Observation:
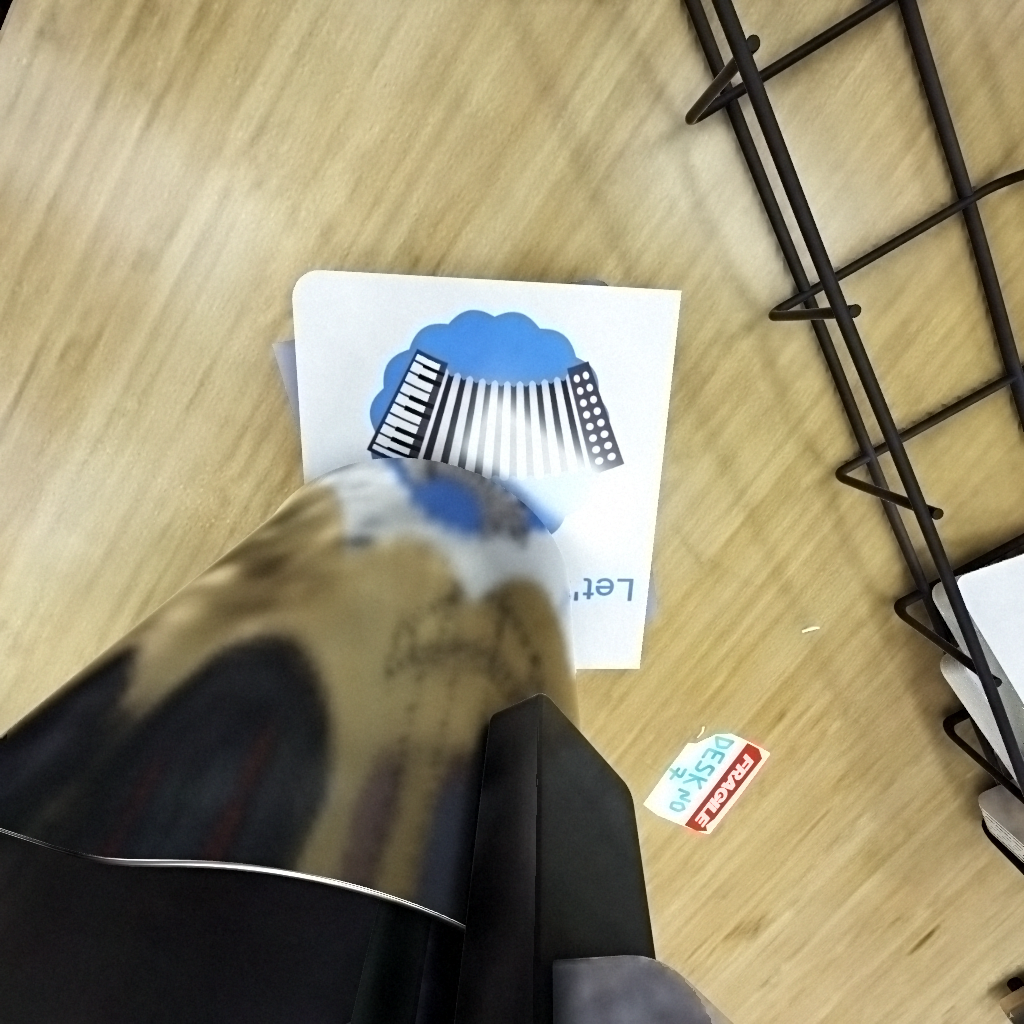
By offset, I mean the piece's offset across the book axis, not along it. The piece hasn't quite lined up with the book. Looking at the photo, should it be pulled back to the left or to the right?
It should be pulled back to the right.

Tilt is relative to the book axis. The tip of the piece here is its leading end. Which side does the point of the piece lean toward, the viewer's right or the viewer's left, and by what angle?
The viewer's right, 5°

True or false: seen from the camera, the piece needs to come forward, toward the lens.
True

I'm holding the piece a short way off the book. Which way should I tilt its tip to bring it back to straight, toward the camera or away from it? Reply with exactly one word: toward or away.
away
